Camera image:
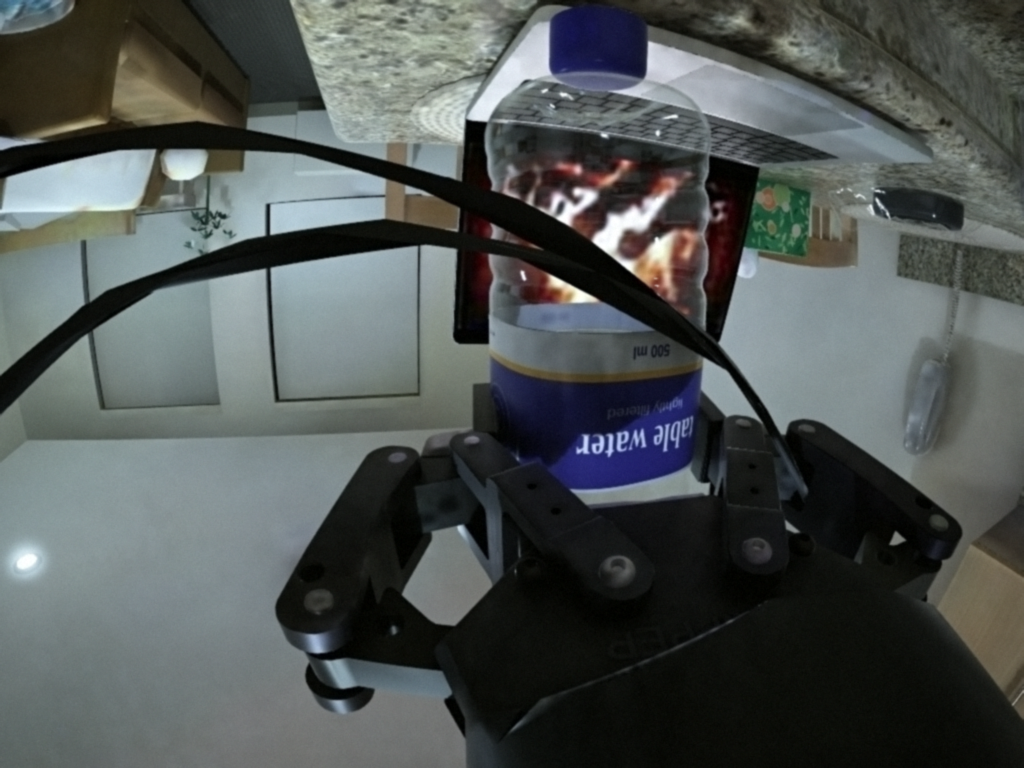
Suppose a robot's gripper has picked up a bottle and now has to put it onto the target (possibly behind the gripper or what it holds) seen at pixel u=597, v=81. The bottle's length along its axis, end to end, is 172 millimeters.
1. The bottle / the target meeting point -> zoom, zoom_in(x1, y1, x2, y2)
zoom_in(320, 0, 830, 510)
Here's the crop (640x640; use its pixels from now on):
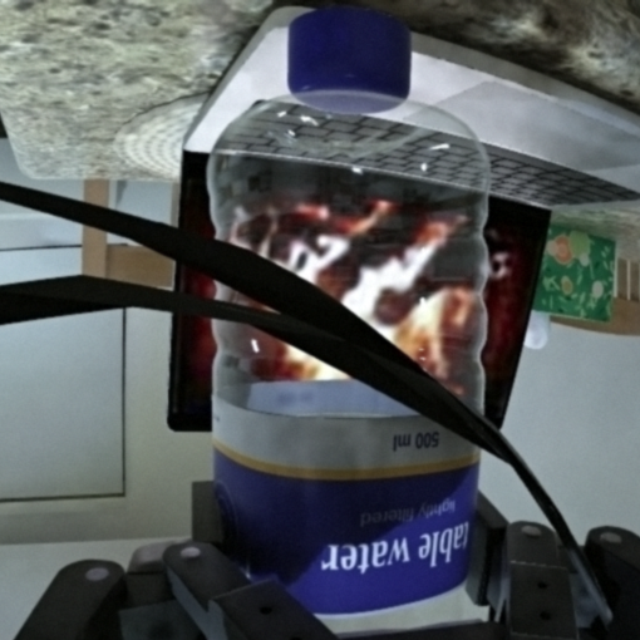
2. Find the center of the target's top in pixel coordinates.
(348, 101)
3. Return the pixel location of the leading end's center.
(344, 121)
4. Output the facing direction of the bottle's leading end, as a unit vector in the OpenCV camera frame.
[-0.01, -0.96, -0.28]
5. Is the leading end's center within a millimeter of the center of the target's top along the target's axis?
No
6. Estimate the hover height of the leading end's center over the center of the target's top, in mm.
8.1
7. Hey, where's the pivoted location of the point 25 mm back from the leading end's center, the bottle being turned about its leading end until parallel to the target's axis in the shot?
(339, 222)
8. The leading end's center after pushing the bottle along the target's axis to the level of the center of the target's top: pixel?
(345, 90)
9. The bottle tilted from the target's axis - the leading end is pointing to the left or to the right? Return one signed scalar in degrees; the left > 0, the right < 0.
3
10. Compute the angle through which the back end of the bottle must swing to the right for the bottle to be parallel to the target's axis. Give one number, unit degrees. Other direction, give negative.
-3
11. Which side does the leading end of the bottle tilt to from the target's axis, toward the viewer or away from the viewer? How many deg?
1° away
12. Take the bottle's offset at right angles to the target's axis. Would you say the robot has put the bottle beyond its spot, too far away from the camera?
No
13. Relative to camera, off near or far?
Near
